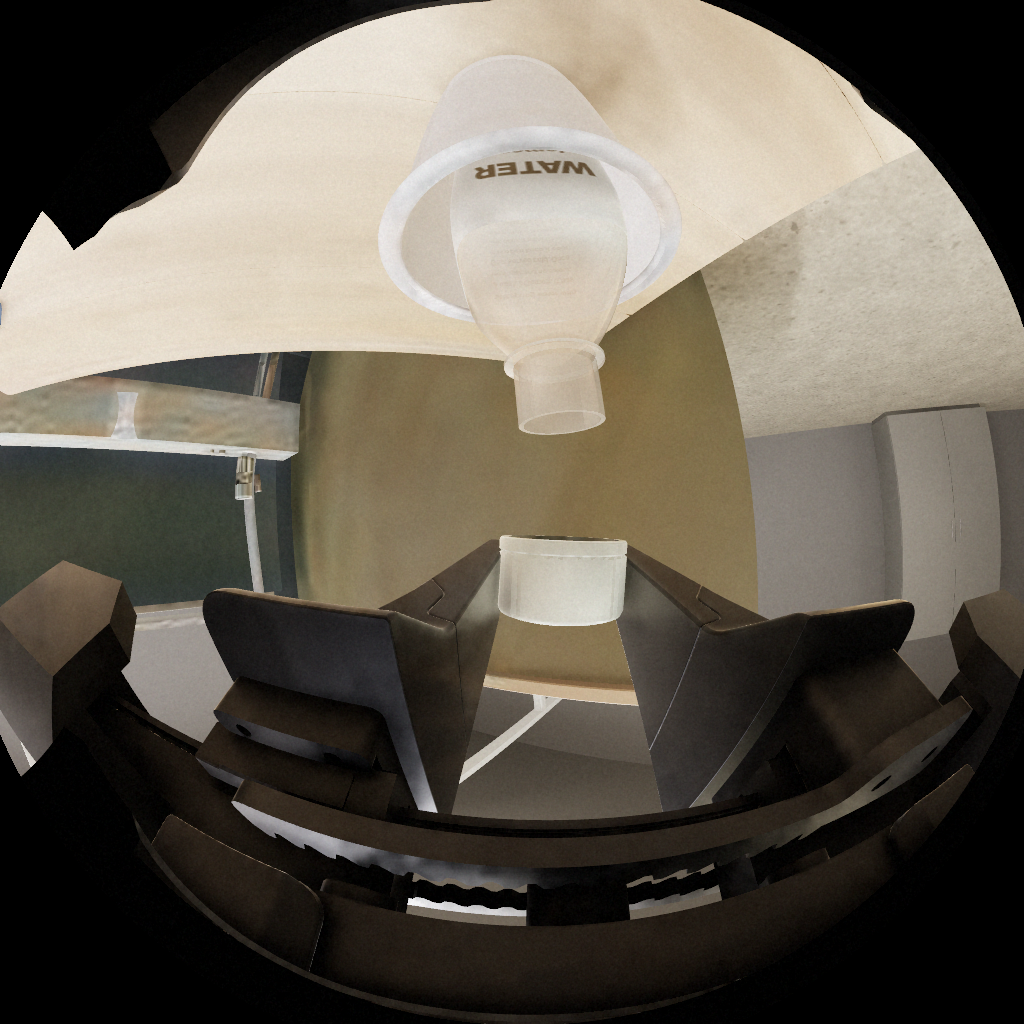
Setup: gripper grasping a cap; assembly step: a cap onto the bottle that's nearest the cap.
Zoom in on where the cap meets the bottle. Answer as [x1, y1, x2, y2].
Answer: [370, 320, 730, 680]
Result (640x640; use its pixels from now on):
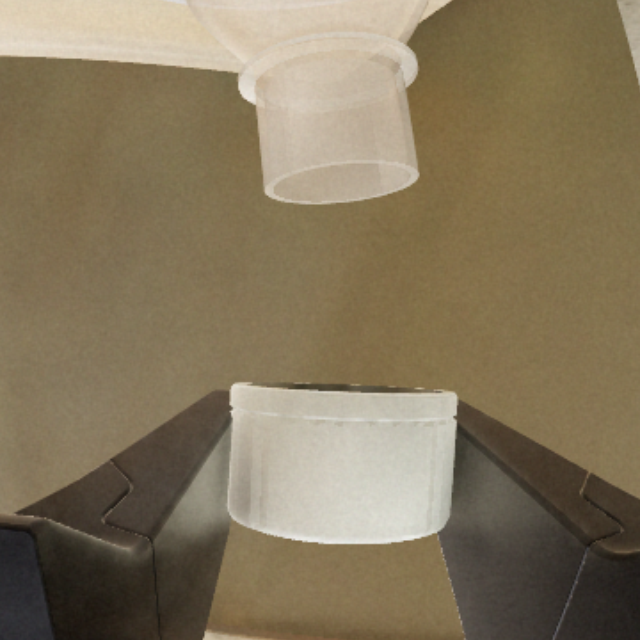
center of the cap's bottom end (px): (344, 387)
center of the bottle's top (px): (342, 184)
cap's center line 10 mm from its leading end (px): (341, 457)
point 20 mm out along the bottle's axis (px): (355, 308)
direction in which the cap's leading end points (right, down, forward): [0.04, -1.00, 0.03]
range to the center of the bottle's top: 11.0 cm
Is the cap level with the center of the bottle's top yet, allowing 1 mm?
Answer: no
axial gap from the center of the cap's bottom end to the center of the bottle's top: 31.8 mm
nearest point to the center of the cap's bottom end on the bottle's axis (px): (362, 384)
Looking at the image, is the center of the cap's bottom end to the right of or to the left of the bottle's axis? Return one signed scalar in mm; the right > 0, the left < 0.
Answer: -2.7
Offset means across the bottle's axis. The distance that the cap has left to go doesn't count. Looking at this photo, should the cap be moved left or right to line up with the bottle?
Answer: It should be moved right.
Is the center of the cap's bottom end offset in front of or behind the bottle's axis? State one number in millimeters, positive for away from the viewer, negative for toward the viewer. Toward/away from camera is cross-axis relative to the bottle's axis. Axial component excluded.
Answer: -8.0
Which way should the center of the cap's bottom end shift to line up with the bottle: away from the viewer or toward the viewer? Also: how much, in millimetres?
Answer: 8.0 mm away
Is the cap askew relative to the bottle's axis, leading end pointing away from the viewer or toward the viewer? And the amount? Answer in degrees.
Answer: 1° toward
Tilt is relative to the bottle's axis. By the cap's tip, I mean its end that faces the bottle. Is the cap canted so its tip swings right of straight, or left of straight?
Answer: Right
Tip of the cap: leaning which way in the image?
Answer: Right
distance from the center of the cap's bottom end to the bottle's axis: 8.4 mm
